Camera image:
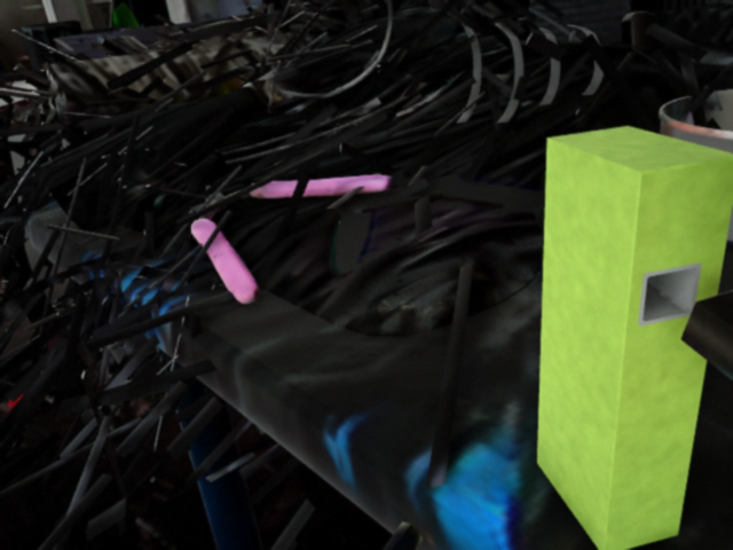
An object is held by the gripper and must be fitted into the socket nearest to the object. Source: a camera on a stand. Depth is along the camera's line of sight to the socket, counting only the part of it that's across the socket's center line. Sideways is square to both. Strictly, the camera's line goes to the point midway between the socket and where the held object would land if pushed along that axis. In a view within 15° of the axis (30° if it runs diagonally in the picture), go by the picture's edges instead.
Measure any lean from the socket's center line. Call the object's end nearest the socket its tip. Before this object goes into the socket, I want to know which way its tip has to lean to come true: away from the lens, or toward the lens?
Away from the lens
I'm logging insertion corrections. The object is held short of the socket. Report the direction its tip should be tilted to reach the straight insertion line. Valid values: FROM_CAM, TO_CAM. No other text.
FROM_CAM
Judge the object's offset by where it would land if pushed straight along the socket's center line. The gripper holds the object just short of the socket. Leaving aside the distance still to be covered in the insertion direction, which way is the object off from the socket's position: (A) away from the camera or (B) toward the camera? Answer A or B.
B
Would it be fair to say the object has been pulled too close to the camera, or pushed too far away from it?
pulled
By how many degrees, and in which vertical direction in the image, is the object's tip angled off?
4° up
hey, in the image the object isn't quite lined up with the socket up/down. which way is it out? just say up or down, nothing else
up
